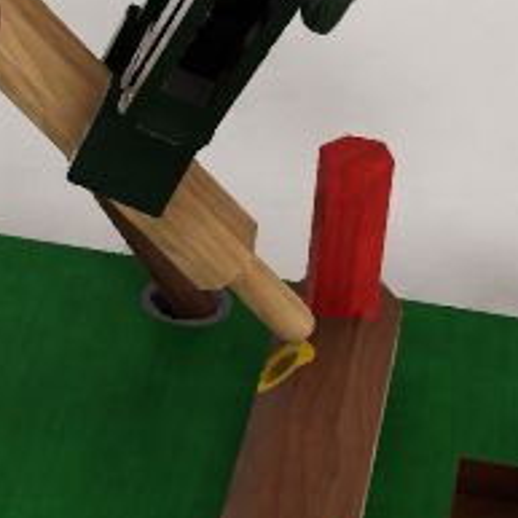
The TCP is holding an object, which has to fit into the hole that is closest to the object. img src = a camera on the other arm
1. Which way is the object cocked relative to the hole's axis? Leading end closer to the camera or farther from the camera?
farther

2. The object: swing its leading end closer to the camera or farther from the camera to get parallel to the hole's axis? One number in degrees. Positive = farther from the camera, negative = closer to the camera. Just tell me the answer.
-8
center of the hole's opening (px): (280, 365)
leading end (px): (303, 332)
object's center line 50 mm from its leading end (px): (131, 158)
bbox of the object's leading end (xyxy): [288, 317, 317, 346]
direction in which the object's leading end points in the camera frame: [0.68, 0.60, 0.42]
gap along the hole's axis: 2 mm
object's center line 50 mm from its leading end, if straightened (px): (127, 146)
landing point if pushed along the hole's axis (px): (310, 339)
